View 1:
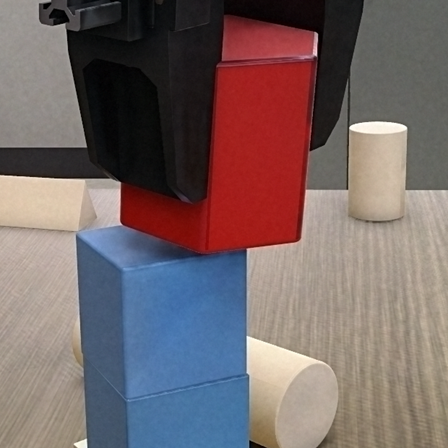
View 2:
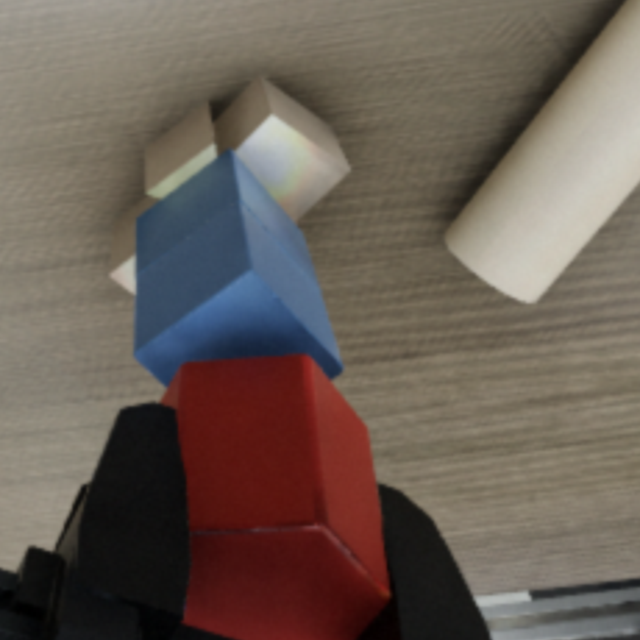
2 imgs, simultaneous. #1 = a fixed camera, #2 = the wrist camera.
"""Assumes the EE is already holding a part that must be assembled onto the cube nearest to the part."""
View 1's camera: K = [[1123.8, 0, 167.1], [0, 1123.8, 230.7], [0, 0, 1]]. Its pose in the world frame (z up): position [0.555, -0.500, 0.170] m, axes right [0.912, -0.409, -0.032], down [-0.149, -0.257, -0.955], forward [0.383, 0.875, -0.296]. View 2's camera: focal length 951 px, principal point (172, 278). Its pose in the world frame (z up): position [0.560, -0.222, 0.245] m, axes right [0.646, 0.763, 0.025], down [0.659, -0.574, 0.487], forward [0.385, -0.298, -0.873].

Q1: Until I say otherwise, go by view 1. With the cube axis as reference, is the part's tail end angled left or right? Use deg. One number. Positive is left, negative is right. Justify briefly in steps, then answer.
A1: Leading end at (214, 214)
30 mm back along its center line: (222, 84)
If it were straight, that would be at (212, 81)
The difference has a component of 9.6 px right
At about 4.65 px/mm, that's 9.6 / 4.65 = 2.1 mm
Its tail end leans asin(2.1 / 30) = 4° that way, so its leading end points left
Final answer: -4

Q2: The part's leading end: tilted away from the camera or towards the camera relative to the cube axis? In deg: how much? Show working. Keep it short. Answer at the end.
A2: If it were straight, the part would be seen about 74° from end-on
It's seen about 68° from end-on
Its tail end leans 74 - 68 = 6° towards the camera, so its leading end points away from the camera
Final answer: 6° away

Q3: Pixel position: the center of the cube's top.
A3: (159, 238)

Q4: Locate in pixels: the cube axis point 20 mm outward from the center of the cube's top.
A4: (155, 152)

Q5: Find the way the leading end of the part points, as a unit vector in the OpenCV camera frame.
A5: [-0.04, 0.92, 0.40]

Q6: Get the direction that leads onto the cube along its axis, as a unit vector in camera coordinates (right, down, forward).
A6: [0.03, 0.95, 0.30]

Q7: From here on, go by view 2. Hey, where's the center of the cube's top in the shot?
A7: (239, 364)

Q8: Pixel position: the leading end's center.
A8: (252, 433)

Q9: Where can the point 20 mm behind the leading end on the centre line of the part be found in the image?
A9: (254, 512)

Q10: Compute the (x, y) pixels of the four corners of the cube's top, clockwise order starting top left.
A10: (129, 357), (251, 268), (348, 371), (229, 451)

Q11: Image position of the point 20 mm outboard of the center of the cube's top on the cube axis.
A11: (249, 429)

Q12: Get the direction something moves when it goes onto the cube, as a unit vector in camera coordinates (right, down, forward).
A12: [-0.02, -0.49, 0.87]

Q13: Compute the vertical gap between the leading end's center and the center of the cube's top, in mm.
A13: 5.6

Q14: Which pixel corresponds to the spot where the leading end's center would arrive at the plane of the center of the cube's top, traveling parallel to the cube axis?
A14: (250, 416)

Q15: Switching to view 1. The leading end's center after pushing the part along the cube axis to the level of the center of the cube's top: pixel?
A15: (215, 238)

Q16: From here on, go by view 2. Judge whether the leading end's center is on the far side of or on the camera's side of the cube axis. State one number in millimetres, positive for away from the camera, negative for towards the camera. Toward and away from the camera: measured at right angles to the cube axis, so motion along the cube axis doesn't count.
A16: +12.8

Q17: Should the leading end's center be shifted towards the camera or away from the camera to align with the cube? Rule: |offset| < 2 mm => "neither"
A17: Towards
